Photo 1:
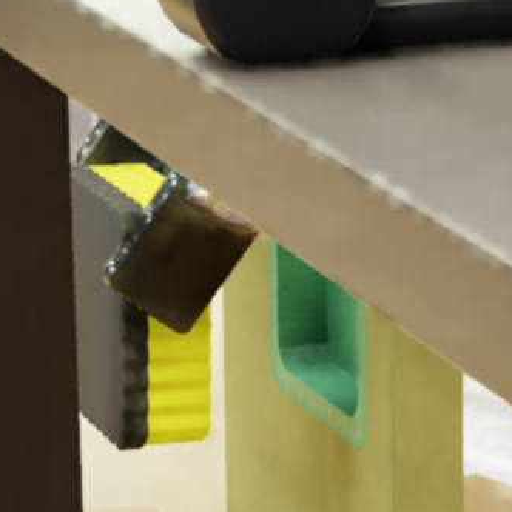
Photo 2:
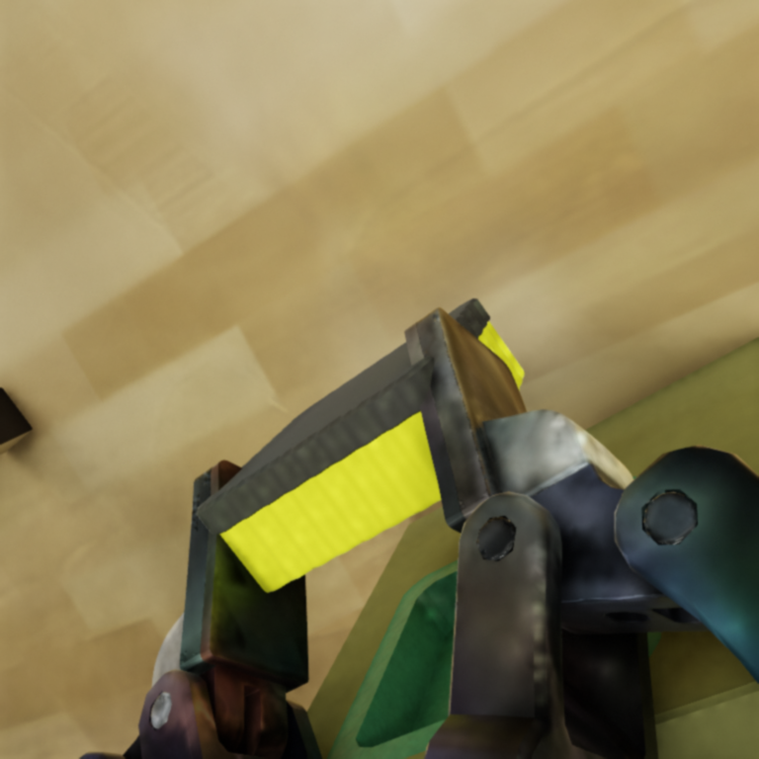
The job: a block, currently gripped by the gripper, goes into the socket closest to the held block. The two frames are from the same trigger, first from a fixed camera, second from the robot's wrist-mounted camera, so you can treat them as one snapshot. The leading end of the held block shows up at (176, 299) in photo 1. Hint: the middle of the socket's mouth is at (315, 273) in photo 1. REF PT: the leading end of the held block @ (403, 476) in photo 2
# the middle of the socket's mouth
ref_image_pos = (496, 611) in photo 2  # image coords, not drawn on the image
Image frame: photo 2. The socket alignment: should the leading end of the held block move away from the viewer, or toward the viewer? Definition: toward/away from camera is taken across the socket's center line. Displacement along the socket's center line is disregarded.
toward
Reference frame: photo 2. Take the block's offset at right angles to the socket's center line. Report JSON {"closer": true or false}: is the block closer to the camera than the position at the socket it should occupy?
{"closer": false}
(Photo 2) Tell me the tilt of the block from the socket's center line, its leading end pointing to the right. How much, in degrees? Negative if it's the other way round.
+0.6
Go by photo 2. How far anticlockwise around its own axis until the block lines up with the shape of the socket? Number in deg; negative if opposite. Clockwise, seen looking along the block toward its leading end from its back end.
+0.1
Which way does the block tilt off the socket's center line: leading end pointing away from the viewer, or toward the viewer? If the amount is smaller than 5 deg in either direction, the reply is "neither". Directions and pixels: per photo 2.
neither
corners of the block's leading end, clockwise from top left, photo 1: (142, 158), (213, 206), (212, 446), (142, 386)
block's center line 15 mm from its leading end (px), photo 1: (108, 303)
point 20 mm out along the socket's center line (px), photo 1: (225, 281)
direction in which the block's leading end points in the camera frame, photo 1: [0.96, -0.05, 0.28]
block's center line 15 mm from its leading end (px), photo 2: (357, 413)
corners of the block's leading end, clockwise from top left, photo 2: (347, 478), (529, 369), (496, 473), (252, 605)
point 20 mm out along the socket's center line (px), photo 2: (437, 527)
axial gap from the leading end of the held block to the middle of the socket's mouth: 31.1 mm
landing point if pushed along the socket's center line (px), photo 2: (495, 605)
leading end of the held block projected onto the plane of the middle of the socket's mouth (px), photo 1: (316, 286)
